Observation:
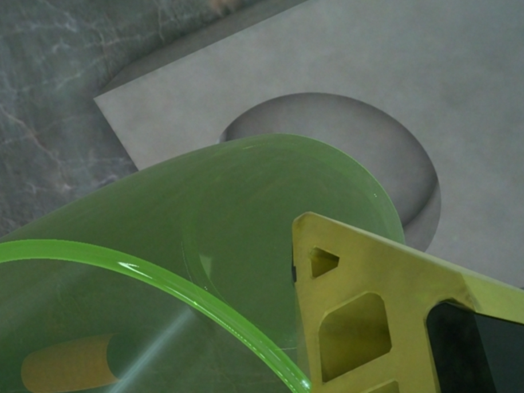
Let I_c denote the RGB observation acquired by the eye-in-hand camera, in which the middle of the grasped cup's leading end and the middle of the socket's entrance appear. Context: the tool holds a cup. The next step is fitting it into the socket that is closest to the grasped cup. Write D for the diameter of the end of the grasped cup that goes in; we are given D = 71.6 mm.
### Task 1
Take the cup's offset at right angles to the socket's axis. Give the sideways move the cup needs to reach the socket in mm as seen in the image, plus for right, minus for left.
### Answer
+4.7 mm
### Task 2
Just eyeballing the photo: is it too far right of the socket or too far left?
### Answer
It's too far left.
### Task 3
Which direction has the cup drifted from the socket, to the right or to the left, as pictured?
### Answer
It has drifted to the left.
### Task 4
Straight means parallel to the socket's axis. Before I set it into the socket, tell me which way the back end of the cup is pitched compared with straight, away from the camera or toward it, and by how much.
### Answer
Toward the camera by 8°
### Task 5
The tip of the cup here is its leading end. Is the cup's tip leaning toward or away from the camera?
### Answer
It's leaning away from the camera.
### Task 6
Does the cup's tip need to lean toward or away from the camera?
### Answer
It needs to lean toward the camera.
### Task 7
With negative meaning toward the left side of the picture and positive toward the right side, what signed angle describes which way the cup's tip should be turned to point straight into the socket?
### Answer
-10°
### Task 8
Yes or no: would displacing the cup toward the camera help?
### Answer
No
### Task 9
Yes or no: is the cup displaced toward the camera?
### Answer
Yes
